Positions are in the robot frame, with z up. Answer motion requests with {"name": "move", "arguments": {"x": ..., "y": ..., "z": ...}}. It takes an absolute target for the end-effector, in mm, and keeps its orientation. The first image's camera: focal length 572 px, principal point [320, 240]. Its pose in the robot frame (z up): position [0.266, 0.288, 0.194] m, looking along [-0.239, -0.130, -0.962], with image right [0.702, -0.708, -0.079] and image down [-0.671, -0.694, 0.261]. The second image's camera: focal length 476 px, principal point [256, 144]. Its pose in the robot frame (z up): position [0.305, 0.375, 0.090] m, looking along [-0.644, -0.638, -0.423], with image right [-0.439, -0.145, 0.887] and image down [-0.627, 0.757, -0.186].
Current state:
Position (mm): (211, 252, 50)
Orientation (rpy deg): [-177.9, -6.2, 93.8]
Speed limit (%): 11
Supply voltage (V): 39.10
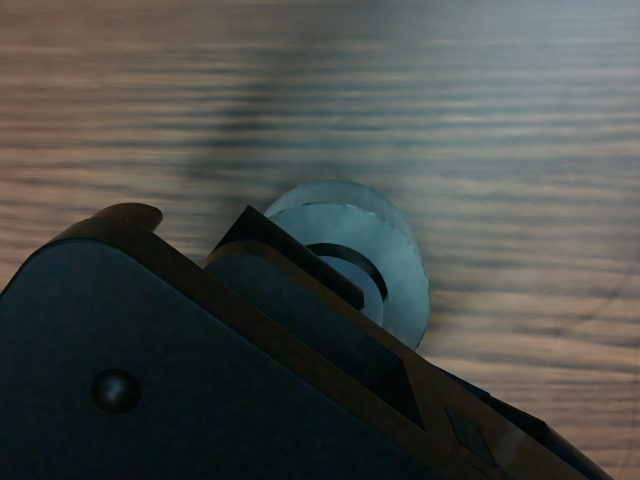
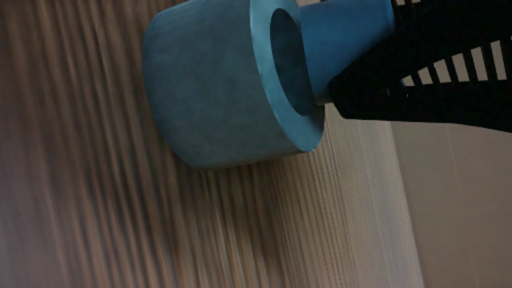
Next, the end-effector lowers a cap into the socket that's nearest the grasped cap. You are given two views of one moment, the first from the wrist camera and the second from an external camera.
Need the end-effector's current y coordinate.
252
